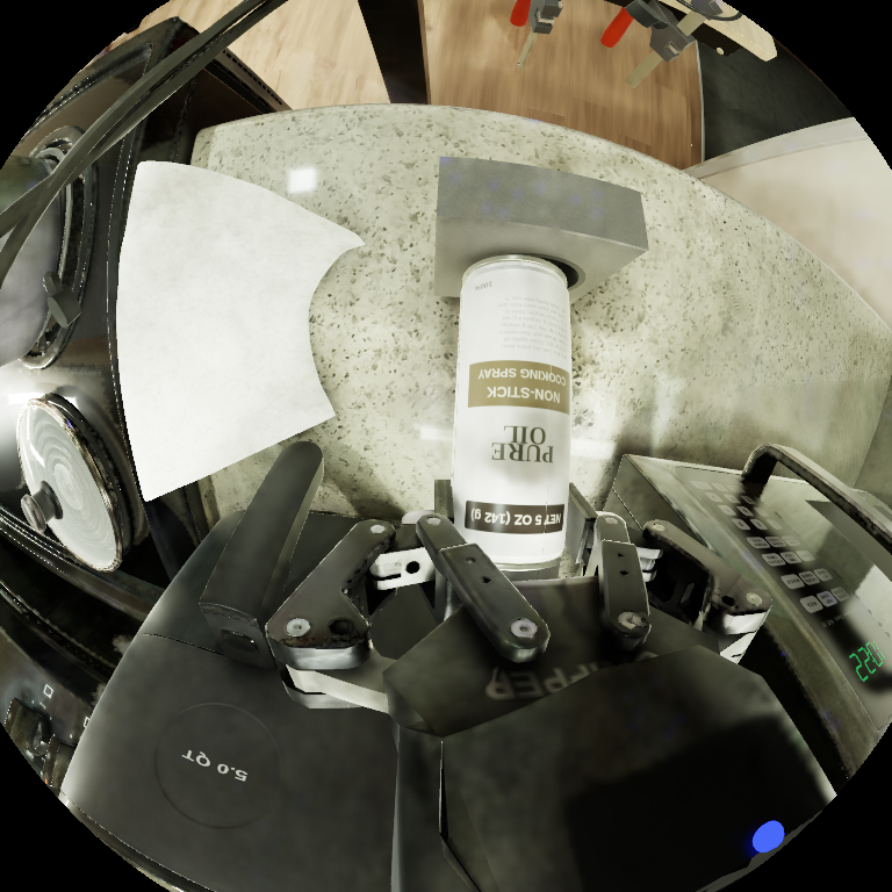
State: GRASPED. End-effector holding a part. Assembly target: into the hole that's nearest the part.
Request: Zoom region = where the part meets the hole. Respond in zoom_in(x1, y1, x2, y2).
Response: zoom_in(260, 170, 760, 670)
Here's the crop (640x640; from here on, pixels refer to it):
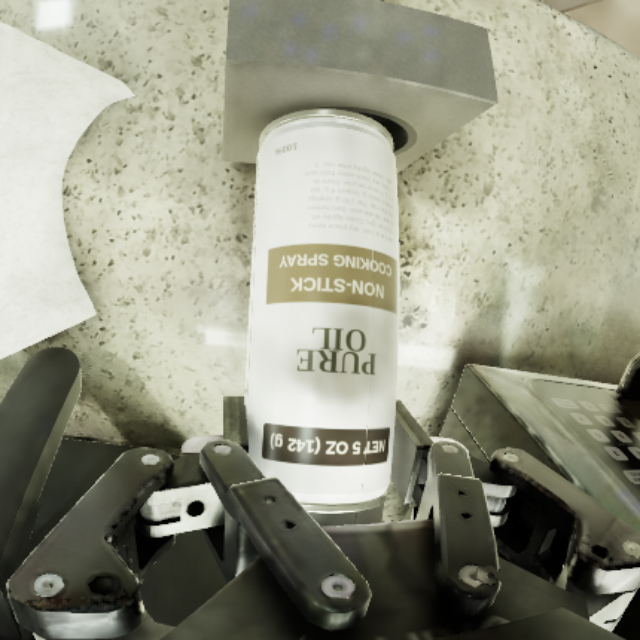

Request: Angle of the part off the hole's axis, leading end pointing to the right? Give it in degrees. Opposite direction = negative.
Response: -1

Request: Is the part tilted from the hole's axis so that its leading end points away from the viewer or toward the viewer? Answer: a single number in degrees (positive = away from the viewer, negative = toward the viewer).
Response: 9

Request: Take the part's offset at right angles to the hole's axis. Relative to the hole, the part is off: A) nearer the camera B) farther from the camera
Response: A

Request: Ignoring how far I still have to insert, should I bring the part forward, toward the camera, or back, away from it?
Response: I should bring it back.
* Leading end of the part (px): (326, 144)
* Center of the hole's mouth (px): (342, 137)
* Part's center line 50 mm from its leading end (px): (325, 268)
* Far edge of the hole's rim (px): (341, 158)
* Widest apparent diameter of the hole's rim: 132 px
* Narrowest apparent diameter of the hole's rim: 48 px
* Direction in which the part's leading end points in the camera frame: [0.06, -1.00, 0.05]
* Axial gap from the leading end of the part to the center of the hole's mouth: 5.6 mm
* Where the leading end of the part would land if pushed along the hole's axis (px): (326, 131)
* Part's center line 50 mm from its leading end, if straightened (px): (324, 272)
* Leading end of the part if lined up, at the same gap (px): (342, 150)
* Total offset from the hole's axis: 9.2 mm
